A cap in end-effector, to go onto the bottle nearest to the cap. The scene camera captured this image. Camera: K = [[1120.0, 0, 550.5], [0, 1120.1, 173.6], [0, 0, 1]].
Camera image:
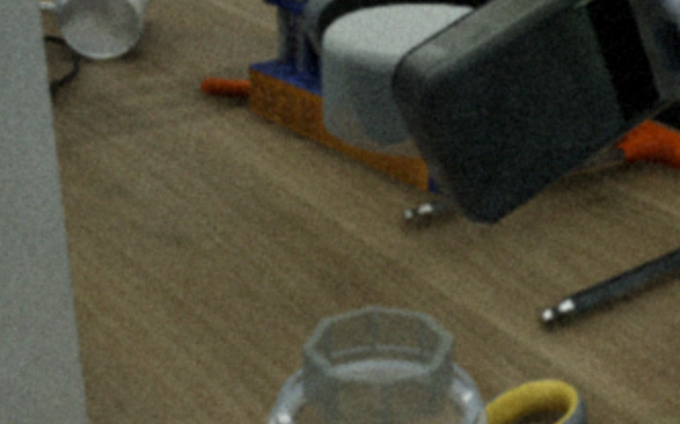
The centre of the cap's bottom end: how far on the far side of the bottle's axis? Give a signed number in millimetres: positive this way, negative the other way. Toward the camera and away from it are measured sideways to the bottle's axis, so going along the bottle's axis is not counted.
-0.9
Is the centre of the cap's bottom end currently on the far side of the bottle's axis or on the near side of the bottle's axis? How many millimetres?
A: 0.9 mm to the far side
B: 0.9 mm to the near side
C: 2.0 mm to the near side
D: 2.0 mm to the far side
B
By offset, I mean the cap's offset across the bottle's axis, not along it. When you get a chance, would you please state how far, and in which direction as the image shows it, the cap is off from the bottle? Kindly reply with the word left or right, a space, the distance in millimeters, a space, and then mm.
right 5.8 mm
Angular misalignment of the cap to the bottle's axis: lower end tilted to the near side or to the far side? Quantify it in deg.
1° to the far side
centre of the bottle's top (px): [379, 342]
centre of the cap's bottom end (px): [427, 117]
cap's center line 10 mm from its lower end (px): [428, 39]
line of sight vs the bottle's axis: 59°
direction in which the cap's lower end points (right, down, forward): [-0.06, 0.92, 0.40]
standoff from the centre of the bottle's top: 32.6 mm
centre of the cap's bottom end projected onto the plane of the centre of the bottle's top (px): [422, 345]
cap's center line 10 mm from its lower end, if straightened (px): [429, 39]
